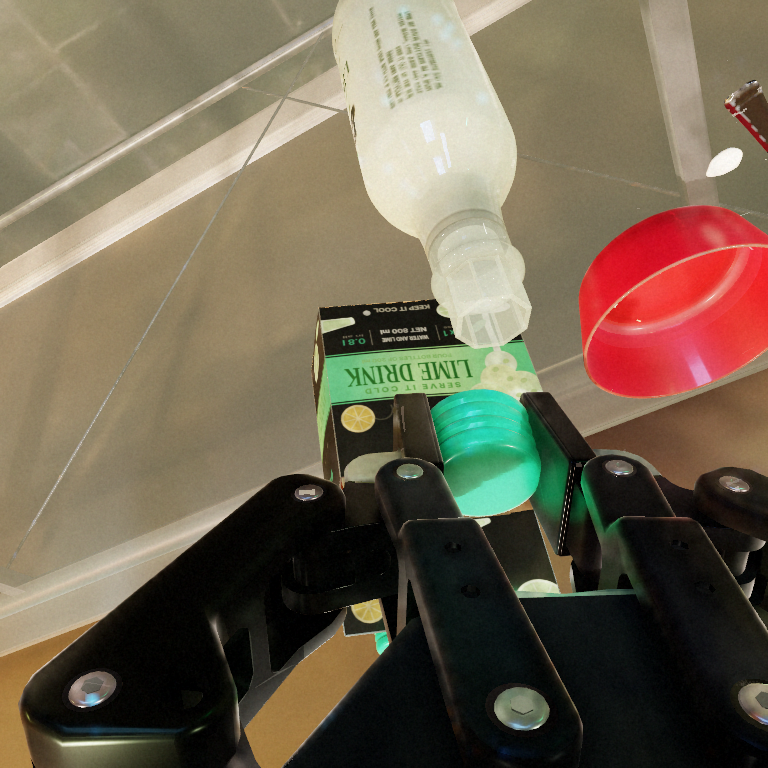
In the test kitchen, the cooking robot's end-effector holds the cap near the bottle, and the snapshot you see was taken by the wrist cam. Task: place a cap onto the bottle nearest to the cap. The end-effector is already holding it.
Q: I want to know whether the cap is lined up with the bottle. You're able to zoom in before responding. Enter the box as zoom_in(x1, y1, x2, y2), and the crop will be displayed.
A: zoom_in(280, 200, 650, 570)
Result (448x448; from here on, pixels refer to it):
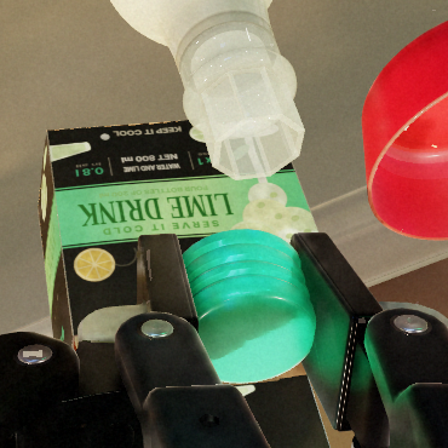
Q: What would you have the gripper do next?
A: Tilt the cap's back end 3 degrees right and 11 degrees farther from the camera, pivoting on its leading end. Shift the cap 11.7 mm right and 3.3 mm closer to the camera. Then push it straight on.
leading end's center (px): [235, 274]
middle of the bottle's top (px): [257, 148]
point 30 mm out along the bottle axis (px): [296, 264]
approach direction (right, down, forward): [-0.15, -0.78, 0.61]
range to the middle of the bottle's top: 18.2 cm
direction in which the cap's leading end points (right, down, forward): [-0.04, -0.67, 0.75]
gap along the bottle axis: 26.3 mm
